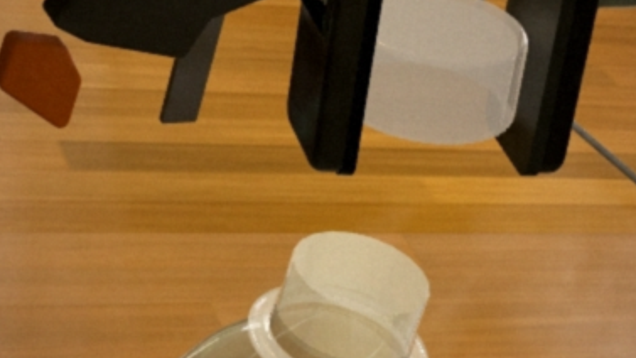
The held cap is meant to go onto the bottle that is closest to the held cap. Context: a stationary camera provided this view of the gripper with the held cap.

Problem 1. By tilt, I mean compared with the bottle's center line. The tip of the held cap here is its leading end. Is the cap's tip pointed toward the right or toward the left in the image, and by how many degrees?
Toward the right, 7°
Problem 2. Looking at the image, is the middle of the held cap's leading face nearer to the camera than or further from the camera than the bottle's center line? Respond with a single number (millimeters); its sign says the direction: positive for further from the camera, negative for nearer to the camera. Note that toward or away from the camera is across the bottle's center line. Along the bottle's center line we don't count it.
-1.7
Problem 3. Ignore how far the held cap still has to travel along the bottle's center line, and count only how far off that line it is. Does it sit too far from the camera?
No.
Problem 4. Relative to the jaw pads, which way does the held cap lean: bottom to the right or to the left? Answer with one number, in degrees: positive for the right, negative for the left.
0
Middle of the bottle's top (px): (361, 271)
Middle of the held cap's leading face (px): (422, 99)
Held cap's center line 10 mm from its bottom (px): (433, 42)
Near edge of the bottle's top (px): (349, 308)
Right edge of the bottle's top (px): (430, 295)
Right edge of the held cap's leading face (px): (514, 119)
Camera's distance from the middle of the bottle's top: 29.9 cm
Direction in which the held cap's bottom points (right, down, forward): [-0.12, 0.86, 0.50]
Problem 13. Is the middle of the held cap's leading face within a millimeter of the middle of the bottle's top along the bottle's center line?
No
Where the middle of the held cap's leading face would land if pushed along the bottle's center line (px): (362, 277)
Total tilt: 7 degrees
